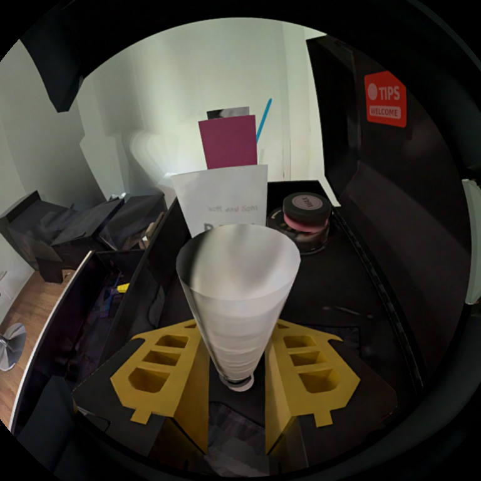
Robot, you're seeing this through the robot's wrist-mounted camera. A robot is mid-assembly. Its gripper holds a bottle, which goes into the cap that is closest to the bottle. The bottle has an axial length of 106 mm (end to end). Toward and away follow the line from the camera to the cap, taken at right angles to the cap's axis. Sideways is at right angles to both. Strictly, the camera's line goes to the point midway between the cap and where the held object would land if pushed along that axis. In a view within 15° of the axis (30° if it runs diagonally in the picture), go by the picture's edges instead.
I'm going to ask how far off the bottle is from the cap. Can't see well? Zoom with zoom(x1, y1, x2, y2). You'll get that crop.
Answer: zoom(180, 310, 280, 410)
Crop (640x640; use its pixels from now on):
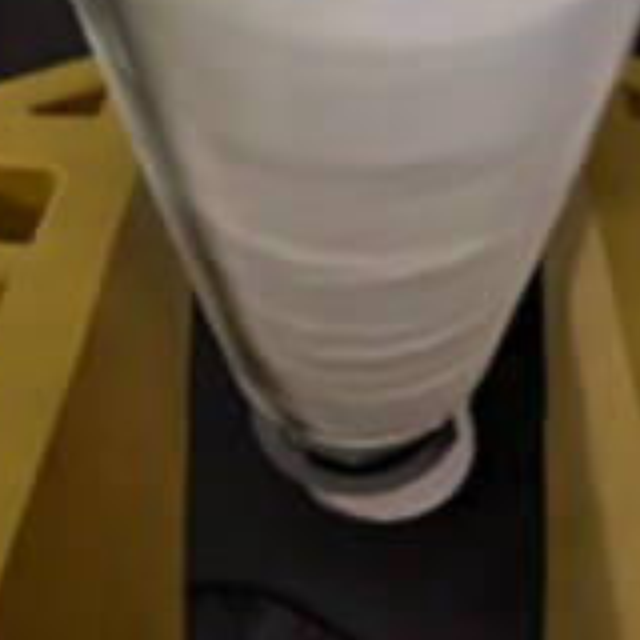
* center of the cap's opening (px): [358, 396]
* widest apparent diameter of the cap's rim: 176 px
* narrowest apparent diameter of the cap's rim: 156 px
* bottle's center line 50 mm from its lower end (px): [360, 212]
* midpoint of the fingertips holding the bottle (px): [369, 90]
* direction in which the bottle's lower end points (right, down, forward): [-0.03, 0.78, 0.62]
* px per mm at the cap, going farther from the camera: 8.5
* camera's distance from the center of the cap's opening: 15.0 cm
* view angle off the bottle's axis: 15°
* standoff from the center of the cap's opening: 0.004 m
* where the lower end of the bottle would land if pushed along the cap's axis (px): [358, 398]
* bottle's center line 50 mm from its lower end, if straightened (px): [272, 211]
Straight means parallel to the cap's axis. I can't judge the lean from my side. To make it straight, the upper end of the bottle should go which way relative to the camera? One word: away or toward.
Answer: away
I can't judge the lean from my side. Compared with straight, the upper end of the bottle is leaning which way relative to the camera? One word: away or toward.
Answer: toward
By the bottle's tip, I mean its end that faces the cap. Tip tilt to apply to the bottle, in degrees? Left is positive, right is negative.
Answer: -7°
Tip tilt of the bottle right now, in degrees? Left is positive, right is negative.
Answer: +7°
